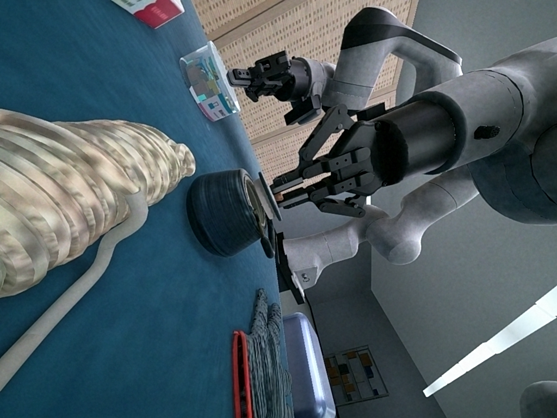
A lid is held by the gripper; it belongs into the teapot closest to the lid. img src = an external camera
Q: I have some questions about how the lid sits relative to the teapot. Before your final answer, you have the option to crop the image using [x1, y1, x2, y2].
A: [210, 150, 310, 250]
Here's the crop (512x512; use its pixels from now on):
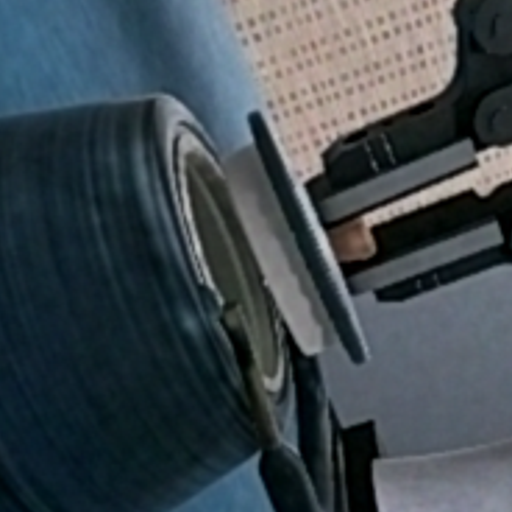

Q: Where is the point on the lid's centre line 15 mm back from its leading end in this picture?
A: [325, 231]

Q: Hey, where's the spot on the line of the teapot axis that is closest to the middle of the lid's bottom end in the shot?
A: [259, 254]

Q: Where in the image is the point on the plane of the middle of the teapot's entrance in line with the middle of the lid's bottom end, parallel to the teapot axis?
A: [241, 266]

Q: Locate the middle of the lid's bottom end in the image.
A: [264, 257]

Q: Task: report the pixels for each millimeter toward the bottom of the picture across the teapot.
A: 4.5

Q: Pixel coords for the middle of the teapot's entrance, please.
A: [235, 262]

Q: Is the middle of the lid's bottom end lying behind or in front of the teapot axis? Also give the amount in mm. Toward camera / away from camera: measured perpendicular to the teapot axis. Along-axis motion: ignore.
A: Hard to tell from this view: probably between 4 mm in front and 9 mm behind. I'd look again from closer, or from another side.

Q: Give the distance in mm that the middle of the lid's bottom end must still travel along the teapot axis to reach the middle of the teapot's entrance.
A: 6 mm

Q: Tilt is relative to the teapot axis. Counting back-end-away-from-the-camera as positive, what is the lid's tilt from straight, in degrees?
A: 6 degrees

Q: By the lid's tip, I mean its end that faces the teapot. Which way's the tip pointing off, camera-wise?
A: Toward the camera.

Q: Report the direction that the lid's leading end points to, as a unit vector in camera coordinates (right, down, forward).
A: [-0.92, 0.40, 0.00]

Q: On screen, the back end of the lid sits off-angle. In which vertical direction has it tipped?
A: Up
